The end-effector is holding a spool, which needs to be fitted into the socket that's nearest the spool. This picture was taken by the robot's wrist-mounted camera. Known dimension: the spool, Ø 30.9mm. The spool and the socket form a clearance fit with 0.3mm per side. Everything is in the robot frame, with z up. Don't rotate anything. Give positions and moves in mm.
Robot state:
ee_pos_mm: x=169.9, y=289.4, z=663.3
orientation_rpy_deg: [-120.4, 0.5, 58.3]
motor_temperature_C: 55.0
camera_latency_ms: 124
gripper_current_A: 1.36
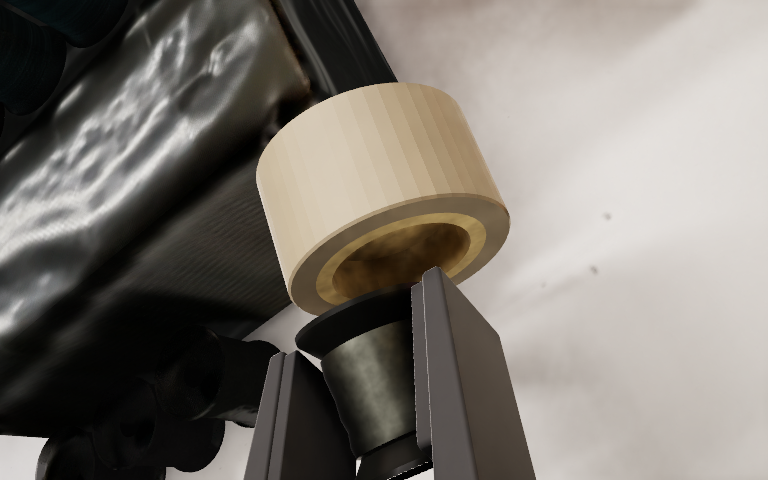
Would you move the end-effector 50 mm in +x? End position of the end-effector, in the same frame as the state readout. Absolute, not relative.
x=219.9, y=289.4, z=663.3

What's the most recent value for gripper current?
1.36 A
